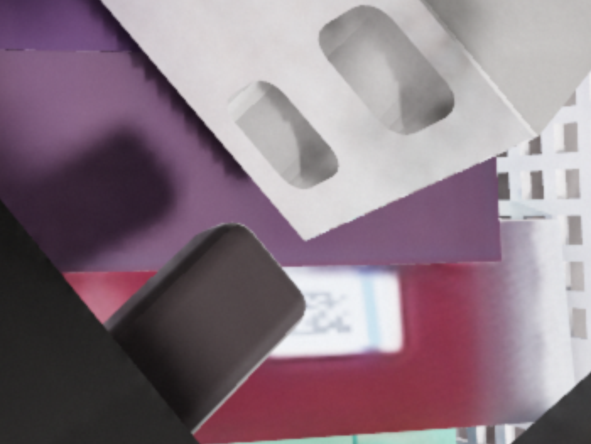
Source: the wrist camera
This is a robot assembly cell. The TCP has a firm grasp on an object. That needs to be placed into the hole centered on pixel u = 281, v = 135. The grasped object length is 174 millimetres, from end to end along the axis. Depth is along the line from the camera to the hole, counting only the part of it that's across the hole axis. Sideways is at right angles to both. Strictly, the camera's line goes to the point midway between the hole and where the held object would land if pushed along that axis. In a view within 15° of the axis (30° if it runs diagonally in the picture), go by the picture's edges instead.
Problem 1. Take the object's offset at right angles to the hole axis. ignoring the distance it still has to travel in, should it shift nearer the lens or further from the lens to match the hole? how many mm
nearer the lens, 3.1 mm

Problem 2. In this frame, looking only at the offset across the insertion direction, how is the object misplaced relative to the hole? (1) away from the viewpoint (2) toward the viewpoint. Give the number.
1

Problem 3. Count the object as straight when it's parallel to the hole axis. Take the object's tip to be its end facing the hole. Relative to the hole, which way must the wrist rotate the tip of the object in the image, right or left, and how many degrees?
Left, 1.7 degrees

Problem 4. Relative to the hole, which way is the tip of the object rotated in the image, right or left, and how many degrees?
Right, 1.7 degrees

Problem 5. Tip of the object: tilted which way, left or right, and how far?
1.7° to the right

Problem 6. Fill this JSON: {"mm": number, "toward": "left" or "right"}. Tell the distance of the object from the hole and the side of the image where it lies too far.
{"mm": 14.5, "toward": "right"}

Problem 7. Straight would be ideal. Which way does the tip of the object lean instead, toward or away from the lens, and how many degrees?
Toward the lens, 1.9°
